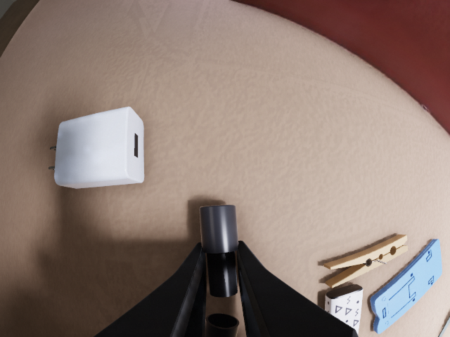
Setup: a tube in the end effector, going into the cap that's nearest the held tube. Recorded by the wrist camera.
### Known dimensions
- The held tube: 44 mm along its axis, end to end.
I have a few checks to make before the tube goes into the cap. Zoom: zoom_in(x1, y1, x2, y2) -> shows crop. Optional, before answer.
zoom_in(150, 170, 310, 330)
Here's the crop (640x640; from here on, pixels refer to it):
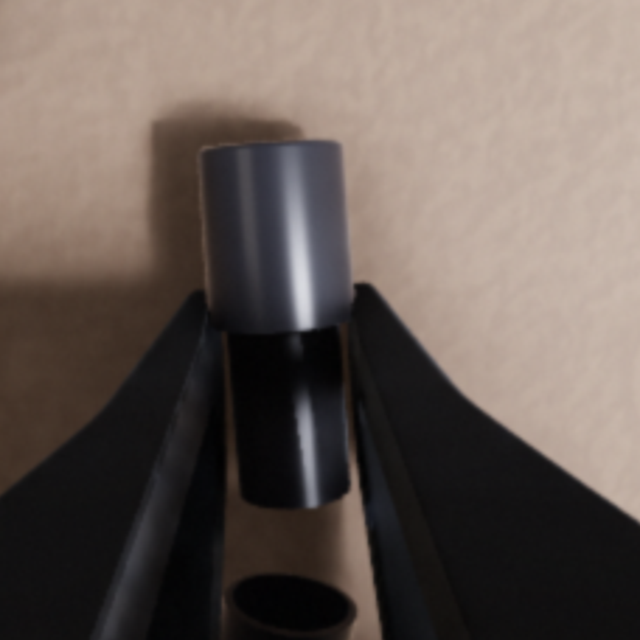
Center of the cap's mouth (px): x=291, y=601
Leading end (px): x=295, y=489
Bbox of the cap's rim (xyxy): [231, 574, 349, 631]
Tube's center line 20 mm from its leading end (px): x=283, y=337
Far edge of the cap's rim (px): x=295, y=575
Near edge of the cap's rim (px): x=286, y=630
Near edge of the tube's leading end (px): x=290, y=509
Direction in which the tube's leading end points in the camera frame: [0.07, 0.97, -0.22]
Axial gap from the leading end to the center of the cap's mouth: 18.1 mm
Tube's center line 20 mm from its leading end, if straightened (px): x=320, y=340
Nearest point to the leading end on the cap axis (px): x=312, y=484
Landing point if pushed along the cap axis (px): x=274, y=608
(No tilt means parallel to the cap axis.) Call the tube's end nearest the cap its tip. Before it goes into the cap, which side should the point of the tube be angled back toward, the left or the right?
It should be angled back toward the left.
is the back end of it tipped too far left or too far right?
left
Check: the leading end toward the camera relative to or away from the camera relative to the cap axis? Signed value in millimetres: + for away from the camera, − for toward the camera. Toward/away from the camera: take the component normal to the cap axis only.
-2.7
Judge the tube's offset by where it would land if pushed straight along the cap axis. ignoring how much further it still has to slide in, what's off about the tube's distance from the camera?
it's too close
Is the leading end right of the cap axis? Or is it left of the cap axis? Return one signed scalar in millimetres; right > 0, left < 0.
-2.0
